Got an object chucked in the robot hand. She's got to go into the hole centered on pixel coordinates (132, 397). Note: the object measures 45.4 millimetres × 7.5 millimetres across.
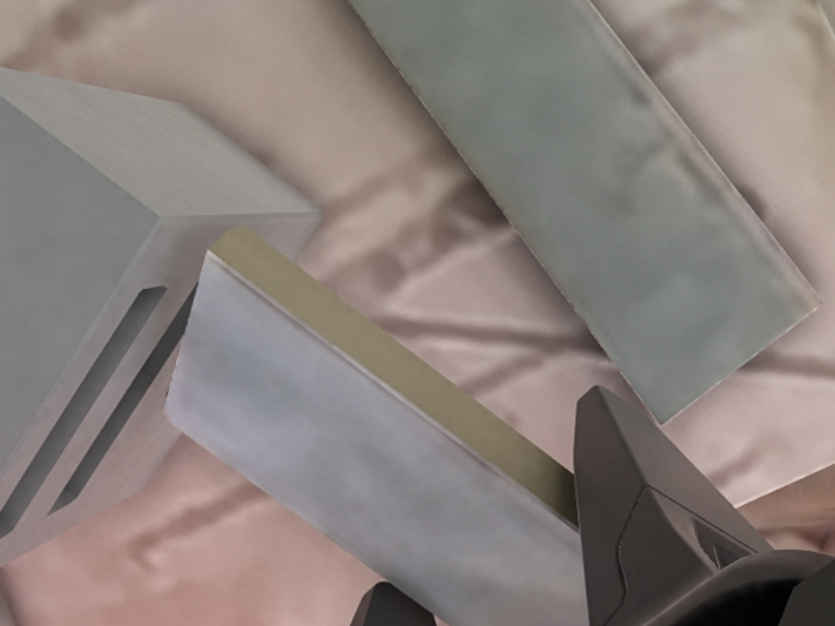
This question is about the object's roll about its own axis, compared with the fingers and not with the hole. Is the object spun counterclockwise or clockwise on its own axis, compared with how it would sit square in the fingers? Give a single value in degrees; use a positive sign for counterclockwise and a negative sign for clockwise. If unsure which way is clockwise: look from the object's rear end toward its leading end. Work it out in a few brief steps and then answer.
Across its leading end, its midline runs from [177, 342] to [209, 311]
Square in the fingers, that would run from [180, 335] to [206, 318]
So it's rolled about 25° counterclockwise
So: 25

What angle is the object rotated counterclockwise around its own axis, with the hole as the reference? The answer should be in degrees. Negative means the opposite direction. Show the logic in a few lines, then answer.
Across its leading end, its midline runs from [177, 342] to [209, 311]
Matched to the hole, that would run from [183, 330] to [204, 323]
So it's rolled about 39° counterclockwise
So: 39

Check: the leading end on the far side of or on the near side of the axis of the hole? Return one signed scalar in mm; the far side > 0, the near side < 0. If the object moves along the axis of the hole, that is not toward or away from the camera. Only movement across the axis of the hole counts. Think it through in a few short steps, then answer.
Leading end at [193, 326], hole at [132, 397]
Gap along the axis ≈ 4.7 mm
Pushed straight in, it lands at [167, 307]
Its miss has a component of 30.8 px to the near side
Scale that way ≈ 1.94 px/mm
Offset = 30.8 / 1.94 = 15.9 mm
So: -15.9

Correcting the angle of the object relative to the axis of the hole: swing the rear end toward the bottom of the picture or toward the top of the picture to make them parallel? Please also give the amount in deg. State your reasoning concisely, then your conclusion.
Leading end at [193, 326]
50 mm back along its center line: [473, 532]
If it were straight, that would be at [470, 536]
The difference has a component of 5.0 px toward the top of the picture
At about 6.91 px/mm, that's 5.0 / 6.91 = 0.7 mm
Its rear end leans asin(0.7 / 50) = 1° that way, so its leading end points toward the bottom of the picture
So: 1 degree down
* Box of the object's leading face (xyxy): [160, 215, 235, 416]
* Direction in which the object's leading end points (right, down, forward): [-0.80, -0.59, -0.04]
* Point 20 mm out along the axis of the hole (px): [235, 474]
